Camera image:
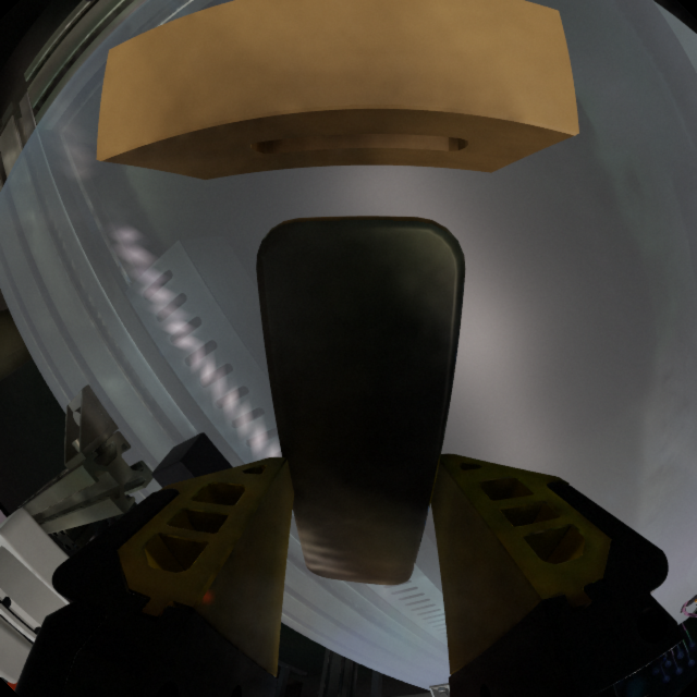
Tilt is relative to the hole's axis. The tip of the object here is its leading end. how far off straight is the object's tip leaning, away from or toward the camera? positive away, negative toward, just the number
-4°
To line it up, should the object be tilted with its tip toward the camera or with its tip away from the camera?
Tilt it 4° with its tip away from the camera.
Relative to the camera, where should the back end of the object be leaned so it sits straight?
Toward the camera
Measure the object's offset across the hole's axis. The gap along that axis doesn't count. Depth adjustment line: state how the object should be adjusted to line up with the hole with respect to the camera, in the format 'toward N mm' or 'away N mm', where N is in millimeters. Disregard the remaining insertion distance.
away 9 mm
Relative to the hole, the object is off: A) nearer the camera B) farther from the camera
A
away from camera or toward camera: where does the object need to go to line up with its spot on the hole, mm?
away from camera, 9 mm
